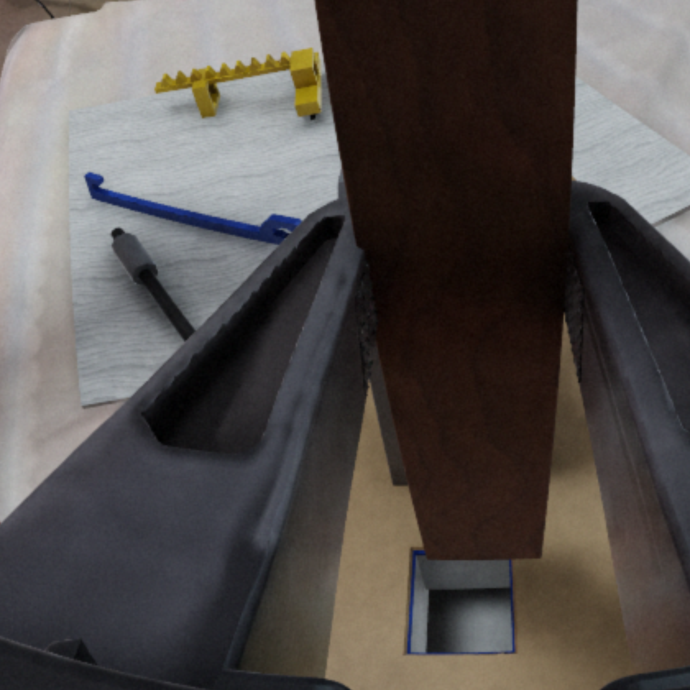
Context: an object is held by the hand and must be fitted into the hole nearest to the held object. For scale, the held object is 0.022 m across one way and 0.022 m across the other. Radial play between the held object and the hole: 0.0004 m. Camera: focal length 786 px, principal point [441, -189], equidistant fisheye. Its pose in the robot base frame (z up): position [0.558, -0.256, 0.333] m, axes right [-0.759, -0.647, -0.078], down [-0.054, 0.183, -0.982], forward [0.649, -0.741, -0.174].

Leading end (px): [484, 517]
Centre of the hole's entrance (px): [461, 599]
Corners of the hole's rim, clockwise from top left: [411, 547], [512, 545], [516, 652], [404, 654]
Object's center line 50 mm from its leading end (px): [477, 409]
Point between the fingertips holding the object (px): [465, 225]
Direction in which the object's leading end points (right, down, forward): [0.06, 0.96, 0.29]
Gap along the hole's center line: 37.3 mm
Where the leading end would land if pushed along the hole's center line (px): [491, 582]
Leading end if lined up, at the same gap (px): [449, 536]

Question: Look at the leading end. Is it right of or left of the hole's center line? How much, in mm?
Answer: Right, 7.5 mm

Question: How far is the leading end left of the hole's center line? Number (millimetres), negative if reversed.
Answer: -7.5

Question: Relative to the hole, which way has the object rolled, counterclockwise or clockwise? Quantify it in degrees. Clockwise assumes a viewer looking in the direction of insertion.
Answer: Clockwise, 1°

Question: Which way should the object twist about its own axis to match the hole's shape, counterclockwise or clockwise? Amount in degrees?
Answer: Counterclockwise, 1°

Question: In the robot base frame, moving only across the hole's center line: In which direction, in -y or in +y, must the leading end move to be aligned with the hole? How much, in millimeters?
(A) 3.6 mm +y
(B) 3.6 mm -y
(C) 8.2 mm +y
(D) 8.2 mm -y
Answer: C

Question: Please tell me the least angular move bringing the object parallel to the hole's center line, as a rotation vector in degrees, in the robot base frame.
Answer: [4, 5, 0]

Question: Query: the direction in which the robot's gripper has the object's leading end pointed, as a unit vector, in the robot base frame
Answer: [0.09, -0.07, -0.99]

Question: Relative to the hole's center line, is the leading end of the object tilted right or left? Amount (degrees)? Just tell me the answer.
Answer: Left, 1°

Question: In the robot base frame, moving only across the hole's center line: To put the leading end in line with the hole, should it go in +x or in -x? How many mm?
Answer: +x, 2.4 mm

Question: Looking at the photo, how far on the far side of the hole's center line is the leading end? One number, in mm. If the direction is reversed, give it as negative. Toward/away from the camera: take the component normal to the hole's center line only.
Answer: 4.0

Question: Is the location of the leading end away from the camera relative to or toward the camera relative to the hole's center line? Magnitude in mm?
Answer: Away, 4.0 mm

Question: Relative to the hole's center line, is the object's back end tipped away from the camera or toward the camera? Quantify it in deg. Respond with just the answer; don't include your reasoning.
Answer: Toward, 7°

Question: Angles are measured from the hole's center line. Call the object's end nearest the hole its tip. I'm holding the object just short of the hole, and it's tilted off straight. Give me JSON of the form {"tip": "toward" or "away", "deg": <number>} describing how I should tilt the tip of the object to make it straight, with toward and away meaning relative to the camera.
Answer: {"tip": "toward", "deg": 7}

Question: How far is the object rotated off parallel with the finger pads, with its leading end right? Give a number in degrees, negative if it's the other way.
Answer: 0

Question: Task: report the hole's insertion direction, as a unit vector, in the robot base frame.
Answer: [0.00, 0.00, -1.00]
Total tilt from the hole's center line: 7°
